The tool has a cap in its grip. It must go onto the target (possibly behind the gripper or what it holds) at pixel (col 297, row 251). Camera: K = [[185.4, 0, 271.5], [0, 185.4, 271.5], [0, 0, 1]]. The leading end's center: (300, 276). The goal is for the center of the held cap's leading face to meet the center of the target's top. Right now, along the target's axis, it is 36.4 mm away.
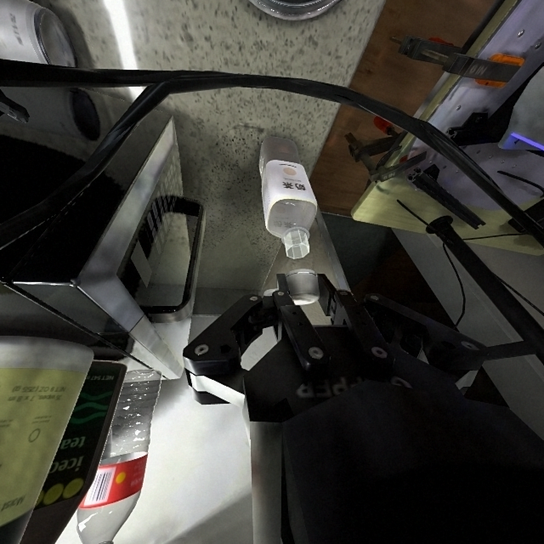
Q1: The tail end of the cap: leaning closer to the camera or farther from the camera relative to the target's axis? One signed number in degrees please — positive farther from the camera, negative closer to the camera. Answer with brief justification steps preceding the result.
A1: If it were straight, the cap would be seen about 59° from end-on
It's seen about 66° from end-on
Its tail end leans 66 - 59 = 7° farther from the camera, so its leading end points closer to the camera
Final answer: +7
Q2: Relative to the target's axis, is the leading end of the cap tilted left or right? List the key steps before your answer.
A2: Leading end at (300, 276)
20 mm back along its center line: (301, 297)
If it were straight, that would be at (304, 296)
The difference has a component of 2.6 px left
At about 1.17 px/mm, that's 2.6 / 1.17 = 2.2 mm
Its tail end leans asin(2.2 / 20) = 6° that way, so its leading end points right
Final answer: right
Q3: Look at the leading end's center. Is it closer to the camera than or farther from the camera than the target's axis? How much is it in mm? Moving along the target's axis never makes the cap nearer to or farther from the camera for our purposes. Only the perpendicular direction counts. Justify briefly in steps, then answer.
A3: Leading end at (300, 276), target at (297, 251)
Gap along the axis ≈ 36.4 mm
Pushed straight on, it lands at (293, 246)
Its miss has a component of 5.6 px closer to the camera
Scale that way ≈ 0.61 px/mm
Offset = 5.6 / 0.61 = 9.2 mm
Final answer: 9.2 mm closer
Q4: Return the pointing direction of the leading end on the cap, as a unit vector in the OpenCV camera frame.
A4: [-0.01, -0.90, 0.44]
